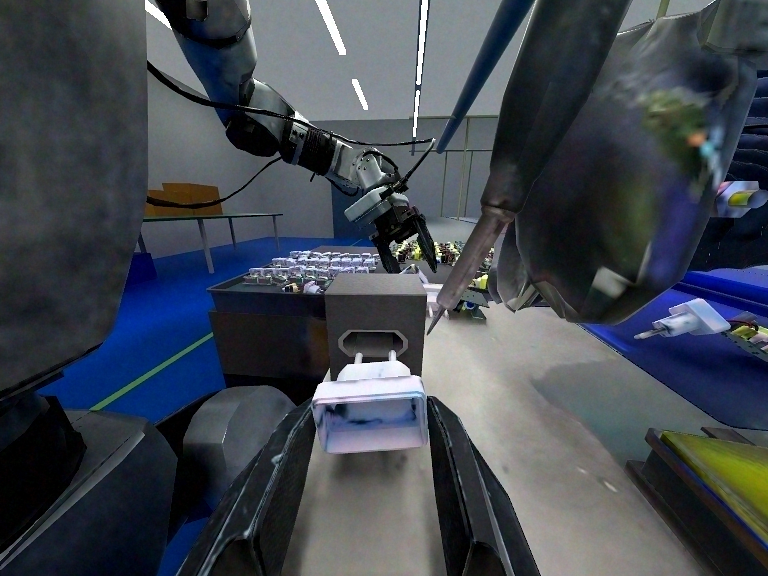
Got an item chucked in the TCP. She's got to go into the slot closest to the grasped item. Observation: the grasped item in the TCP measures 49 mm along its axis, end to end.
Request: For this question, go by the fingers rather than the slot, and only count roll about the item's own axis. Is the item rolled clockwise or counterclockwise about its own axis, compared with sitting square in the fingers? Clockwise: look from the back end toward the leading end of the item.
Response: Counterclockwise

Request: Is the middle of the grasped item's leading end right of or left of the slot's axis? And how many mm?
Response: 2.0 mm right

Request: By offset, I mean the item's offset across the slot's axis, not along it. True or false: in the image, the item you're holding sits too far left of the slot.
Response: False

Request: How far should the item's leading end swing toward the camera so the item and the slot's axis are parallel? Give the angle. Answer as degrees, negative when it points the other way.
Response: -0.1

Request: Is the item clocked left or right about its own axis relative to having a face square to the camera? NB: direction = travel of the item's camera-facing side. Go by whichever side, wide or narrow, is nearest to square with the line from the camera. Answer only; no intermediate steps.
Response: Left

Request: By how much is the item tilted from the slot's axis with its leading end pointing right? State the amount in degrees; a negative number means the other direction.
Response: -0.3
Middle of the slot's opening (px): [373, 343]
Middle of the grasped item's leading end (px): [375, 352]
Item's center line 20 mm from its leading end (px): [374, 376]
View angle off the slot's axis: 31.9°
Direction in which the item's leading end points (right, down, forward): [0.00, -0.32, 0.95]
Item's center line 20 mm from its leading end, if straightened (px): [374, 376]
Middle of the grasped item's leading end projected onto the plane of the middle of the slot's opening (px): [376, 343]
